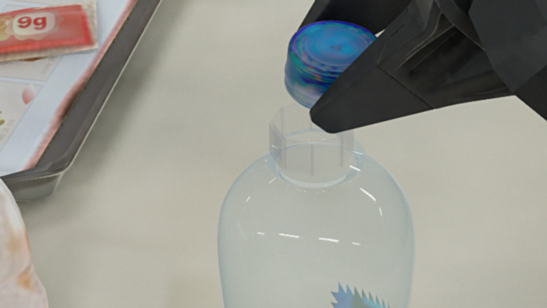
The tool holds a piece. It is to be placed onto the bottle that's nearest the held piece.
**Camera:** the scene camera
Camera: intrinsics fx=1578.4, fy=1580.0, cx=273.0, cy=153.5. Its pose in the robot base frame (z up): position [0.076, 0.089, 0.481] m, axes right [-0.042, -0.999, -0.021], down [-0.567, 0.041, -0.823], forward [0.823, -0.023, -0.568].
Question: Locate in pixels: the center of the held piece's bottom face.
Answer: (332,84)

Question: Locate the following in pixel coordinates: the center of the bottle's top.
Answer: (311,122)

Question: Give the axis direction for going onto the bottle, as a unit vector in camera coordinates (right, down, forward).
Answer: [0.02, 0.82, 0.57]

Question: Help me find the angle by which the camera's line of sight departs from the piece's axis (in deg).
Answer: 53

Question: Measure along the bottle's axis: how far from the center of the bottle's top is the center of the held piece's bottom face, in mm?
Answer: 5 mm

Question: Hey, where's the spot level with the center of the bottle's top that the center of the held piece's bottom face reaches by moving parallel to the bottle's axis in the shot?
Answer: (332,97)

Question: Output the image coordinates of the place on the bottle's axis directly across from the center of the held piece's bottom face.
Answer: (311,109)

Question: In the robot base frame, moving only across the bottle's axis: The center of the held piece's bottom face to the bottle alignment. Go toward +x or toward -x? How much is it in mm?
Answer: 14 mm -x

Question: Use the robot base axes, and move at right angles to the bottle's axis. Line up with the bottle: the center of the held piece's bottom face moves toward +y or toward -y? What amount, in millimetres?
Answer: 8 mm +y

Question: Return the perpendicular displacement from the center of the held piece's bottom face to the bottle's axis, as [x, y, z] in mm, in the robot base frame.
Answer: [-14.4, 8.0, 0.0]

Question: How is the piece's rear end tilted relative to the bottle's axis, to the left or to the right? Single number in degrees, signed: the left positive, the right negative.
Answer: -5

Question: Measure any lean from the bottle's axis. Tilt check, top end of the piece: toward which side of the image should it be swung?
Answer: Left

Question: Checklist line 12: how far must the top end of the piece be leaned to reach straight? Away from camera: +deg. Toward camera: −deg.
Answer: 5°

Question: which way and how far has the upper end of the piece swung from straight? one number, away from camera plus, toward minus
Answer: -5°

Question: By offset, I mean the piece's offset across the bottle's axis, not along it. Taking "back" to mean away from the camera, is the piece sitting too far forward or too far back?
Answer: too far back

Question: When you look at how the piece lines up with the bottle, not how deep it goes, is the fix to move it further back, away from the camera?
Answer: No
